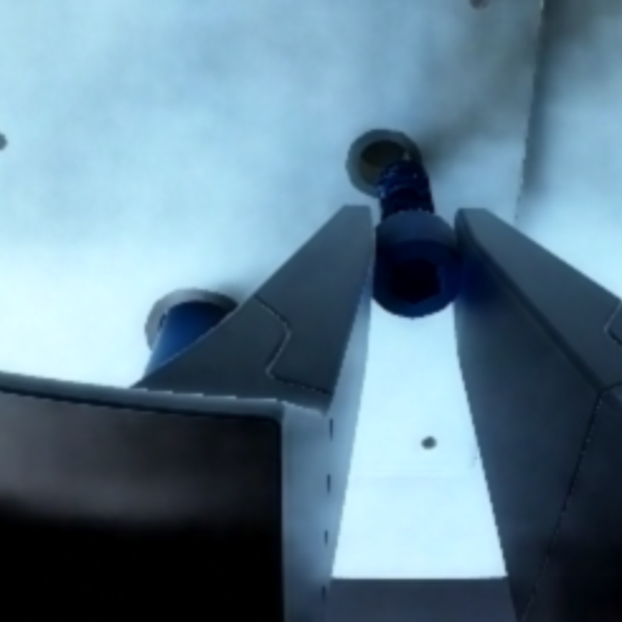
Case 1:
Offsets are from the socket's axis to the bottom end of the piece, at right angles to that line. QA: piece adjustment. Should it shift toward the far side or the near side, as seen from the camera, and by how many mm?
Near side, 1.6 mm

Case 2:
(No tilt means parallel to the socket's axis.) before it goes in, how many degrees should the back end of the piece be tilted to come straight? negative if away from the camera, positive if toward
+5.4°

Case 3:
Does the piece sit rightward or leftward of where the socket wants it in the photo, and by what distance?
Rightward, 2.7 mm

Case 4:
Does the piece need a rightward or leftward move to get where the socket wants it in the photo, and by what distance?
Leftward, 2.7 mm

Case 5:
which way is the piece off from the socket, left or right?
right
